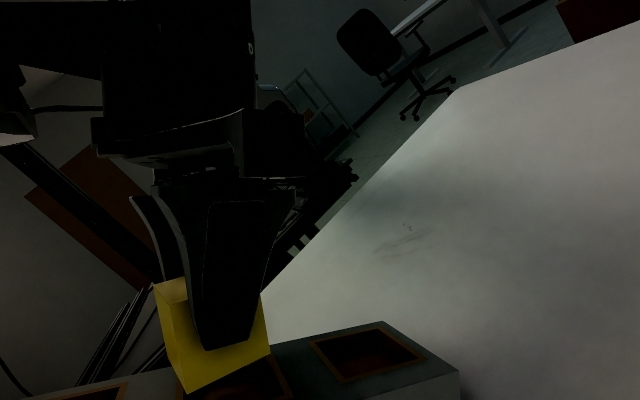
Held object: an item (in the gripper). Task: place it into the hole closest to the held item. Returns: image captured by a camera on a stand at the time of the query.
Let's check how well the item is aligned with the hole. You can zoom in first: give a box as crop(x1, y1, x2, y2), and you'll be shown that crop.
crop(50, 160, 290, 400)
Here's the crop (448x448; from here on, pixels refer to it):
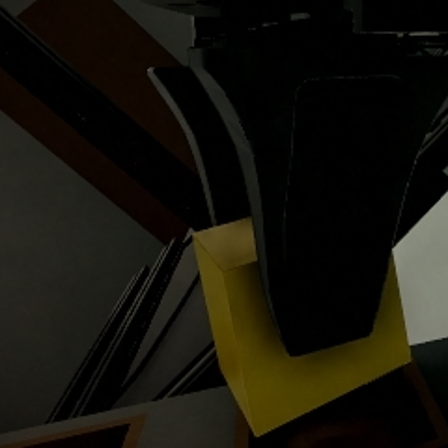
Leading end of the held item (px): (313, 365)
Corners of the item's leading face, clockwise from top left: (219, 369), (354, 312), (412, 361), (256, 438)
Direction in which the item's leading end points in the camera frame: [0.14, 0.98, 0.11]
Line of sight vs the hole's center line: 61.6°
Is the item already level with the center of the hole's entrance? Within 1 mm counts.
No
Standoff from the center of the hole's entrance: 13.2 mm
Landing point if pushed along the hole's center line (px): (316, 413)
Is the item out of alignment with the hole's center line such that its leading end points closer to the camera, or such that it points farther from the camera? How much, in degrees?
3.1° farther
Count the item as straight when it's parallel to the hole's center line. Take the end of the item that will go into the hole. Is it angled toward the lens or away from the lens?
Away from the lens
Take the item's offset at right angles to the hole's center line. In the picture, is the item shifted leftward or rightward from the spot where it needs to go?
It's shifted leftward.
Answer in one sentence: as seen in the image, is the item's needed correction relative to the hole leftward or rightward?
Its needed correction is rightward.
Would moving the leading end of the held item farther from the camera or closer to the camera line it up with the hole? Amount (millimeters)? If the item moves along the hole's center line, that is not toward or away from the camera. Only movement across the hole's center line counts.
3.4 mm closer
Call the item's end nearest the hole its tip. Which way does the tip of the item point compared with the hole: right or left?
Right
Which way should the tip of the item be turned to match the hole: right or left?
Left
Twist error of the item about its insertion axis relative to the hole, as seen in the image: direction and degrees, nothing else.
counterclockwise 14.4°
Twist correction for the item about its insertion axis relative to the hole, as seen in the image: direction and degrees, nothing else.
clockwise 14.4°
